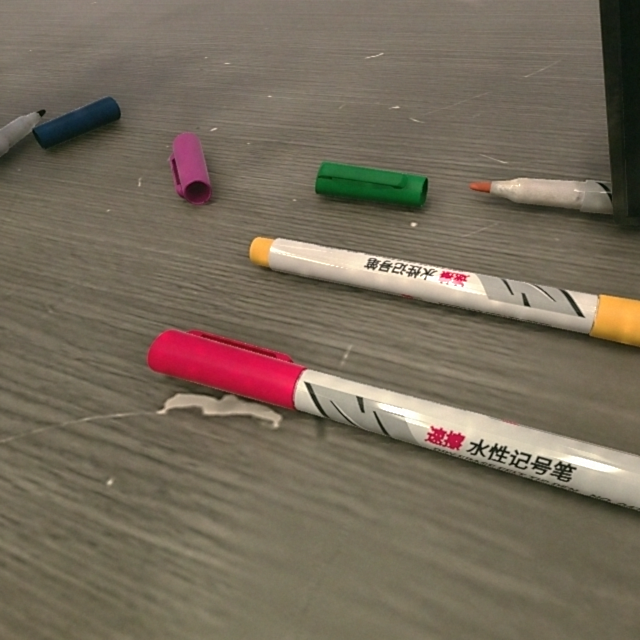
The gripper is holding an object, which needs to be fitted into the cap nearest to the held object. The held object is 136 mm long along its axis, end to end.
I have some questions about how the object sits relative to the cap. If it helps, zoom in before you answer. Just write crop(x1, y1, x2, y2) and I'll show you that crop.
crop(390, 90, 580, 280)
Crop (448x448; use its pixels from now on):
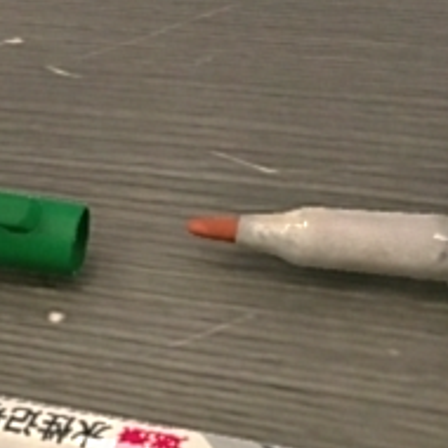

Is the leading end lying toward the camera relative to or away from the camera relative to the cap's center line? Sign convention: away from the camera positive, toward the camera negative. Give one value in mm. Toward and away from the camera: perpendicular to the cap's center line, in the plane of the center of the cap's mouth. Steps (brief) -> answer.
Leading end at [187, 226], cap at [81, 241]
Gap along the axis ≈ 13.9 mm
Pushed straight in, it lands at [94, 214]
Its miss has a component of 8.4 px away from the camera
Scale that way ≈ 1.39 px/mm
Offset = 8.4 / 1.39 = 6.0 mm
Answer: 6.0

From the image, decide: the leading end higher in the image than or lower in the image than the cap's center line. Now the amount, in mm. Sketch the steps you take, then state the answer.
Leading end at [187, 226], cap at [81, 241]
Gap along the axis ≈ 13.9 mm
Pushed straight in, it lands at [94, 214]
Its miss has a component of 28.2 px up in the image
Scale that way ≈ 6.93 px/mm
Offset = 28.2 / 6.93 = 4.1 mm
Answer: higher, 4.1 mm

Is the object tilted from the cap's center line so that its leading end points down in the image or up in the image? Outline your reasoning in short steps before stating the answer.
Leading end at [187, 226]
30 mm back along its center line: [406, 245]
If it were straight, that would be at [404, 254]
The difference has a component of 9.9 px up in the image
At about 7.5 px/mm, that's 9.9 / 7.5 = 1.3 mm
Its rear end leans asin(1.3 / 30) = 2° that way, so its leading end points down in the image
Answer: down
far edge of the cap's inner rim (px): [87, 241]
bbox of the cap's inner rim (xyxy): [72, 209, 89, 272]
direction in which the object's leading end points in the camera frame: [-0.93, -0.17, 0.32]
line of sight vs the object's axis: 85°
